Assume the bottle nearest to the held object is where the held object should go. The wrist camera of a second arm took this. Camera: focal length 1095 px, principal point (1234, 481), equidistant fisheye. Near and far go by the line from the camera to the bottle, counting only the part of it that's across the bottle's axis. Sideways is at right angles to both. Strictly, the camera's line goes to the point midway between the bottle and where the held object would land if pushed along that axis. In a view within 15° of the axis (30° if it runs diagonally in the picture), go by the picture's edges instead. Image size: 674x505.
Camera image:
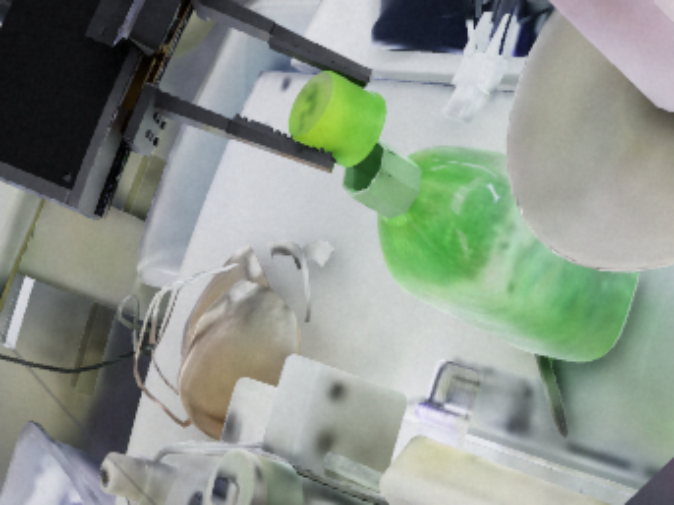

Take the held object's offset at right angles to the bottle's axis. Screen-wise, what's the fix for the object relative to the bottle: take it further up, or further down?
Take it further down on the screen.
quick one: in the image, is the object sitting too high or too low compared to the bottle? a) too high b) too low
a
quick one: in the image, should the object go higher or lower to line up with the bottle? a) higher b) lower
b
